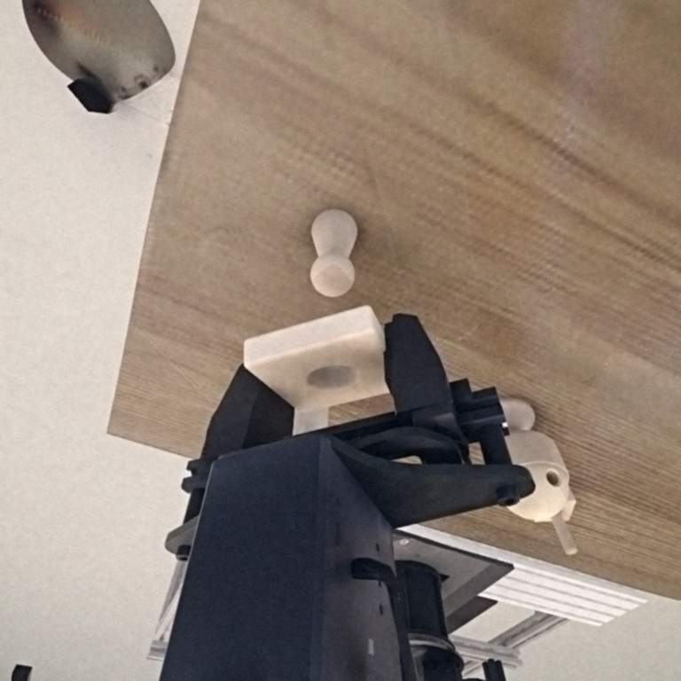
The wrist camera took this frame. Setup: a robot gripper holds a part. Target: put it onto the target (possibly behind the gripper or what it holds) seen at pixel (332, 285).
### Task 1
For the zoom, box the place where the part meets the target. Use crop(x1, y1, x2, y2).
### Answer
crop(200, 210, 440, 450)
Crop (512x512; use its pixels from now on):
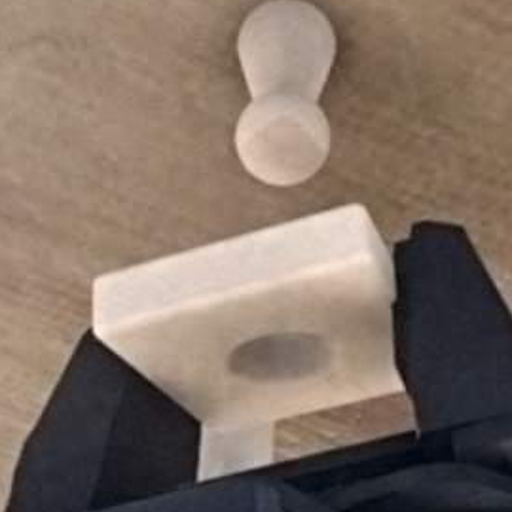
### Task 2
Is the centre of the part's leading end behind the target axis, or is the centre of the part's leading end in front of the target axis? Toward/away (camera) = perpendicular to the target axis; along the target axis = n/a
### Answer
Behind
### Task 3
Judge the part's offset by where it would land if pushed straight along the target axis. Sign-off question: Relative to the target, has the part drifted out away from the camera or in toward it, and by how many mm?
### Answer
Out away from the camera, 3.4 mm
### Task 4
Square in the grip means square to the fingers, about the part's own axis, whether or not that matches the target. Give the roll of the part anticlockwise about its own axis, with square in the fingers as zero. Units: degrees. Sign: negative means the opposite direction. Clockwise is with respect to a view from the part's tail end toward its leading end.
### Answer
-2
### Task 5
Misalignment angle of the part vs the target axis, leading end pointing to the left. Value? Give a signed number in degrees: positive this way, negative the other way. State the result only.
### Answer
7
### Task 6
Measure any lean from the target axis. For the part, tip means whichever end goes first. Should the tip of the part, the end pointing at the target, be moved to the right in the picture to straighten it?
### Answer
Yes
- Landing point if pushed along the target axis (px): [280, 175]
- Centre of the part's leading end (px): [275, 305]
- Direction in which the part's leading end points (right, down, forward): [-0.11, -0.85, 0.52]
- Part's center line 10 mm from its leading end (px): [281, 359]
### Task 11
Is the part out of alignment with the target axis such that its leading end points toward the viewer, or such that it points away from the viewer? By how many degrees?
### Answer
Toward, 22°
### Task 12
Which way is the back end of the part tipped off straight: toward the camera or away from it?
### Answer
The back end is tipped away from the camera.
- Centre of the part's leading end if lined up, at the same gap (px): [276, 289]
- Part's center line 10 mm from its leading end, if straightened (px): [273, 344]
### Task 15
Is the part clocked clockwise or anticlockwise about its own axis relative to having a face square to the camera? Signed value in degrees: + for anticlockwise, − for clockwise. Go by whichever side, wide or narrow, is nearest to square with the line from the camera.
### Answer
18
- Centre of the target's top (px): [282, 160]
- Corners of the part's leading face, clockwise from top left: [88, 274], [361, 194], [431, 331], [212, 387]
